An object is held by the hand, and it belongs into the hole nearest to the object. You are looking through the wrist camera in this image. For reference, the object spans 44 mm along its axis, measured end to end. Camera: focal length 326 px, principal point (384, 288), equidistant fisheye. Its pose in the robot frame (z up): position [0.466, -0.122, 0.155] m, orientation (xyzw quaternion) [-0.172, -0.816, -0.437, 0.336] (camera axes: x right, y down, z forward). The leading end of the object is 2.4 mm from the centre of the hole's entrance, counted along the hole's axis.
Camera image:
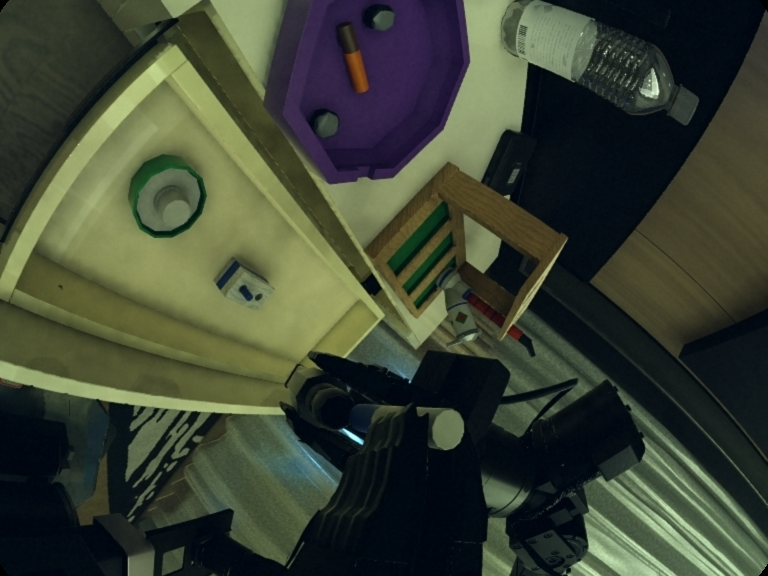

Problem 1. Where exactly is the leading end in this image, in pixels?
(360, 417)
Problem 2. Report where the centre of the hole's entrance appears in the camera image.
(337, 411)
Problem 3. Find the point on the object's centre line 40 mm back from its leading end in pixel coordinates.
(437, 428)
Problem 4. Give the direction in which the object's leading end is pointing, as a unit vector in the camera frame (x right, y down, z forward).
[-0.48, 0.28, 0.83]
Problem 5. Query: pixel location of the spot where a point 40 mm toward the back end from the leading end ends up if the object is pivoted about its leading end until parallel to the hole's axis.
(421, 455)
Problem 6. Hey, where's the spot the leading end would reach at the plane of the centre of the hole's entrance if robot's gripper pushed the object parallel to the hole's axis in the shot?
(357, 415)
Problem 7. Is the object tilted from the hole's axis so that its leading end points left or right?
Left
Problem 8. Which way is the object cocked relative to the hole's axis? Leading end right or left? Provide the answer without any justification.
Left
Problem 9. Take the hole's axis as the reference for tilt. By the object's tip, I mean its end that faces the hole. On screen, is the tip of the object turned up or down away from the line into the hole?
down
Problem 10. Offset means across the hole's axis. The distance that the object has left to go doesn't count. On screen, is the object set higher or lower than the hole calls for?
lower
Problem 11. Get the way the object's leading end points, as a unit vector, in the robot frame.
[0.17, 0.85, -0.49]
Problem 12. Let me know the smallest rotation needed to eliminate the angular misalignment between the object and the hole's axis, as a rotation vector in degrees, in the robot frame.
[-2, 5, 8]
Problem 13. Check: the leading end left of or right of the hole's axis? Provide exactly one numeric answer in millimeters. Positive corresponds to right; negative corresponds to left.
7.0
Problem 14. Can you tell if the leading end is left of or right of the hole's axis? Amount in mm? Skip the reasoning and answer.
Right, 7.0 mm
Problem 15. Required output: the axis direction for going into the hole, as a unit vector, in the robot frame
[0.00, 0.84, -0.54]
